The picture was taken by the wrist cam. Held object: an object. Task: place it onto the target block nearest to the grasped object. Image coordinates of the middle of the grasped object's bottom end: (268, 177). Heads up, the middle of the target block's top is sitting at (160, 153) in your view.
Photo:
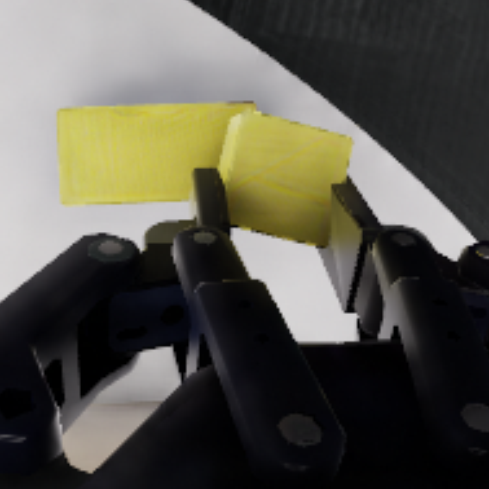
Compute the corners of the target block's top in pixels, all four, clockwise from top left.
(55, 107), (258, 100), (262, 198), (59, 207)
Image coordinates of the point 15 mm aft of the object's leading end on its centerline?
(277, 178)
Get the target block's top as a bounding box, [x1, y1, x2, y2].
[55, 100, 262, 207]
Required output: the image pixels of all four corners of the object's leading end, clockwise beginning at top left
(230, 115), (328, 141), (304, 238), (206, 214)
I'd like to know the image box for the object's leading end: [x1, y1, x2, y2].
[206, 115, 328, 238]
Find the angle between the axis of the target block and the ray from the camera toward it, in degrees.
6
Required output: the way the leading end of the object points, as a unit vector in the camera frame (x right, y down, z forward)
[0.01, 0.01, 1.00]
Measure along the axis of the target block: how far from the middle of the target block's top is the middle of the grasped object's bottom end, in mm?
Unclear from nearly end-on: probably 0 to 9 mm. A side view would settle it.
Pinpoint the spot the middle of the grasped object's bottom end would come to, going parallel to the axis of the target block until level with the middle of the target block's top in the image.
(265, 177)
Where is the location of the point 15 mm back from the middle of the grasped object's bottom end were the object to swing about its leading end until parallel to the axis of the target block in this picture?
(282, 179)
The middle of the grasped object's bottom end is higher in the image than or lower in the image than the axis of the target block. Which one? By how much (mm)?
7 mm lower
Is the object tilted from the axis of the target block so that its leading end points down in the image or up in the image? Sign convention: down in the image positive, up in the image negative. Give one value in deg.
1
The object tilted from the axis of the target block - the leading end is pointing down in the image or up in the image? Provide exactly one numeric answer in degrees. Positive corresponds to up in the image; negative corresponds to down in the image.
-1
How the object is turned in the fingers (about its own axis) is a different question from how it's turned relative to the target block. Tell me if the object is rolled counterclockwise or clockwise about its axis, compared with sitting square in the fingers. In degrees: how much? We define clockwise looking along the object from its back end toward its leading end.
12° clockwise
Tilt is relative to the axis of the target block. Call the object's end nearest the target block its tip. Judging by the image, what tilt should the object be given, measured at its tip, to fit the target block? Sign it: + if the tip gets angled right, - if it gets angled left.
-5°
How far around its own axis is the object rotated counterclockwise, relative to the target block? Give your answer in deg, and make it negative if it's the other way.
-16
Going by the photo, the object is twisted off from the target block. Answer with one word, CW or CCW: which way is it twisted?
CW
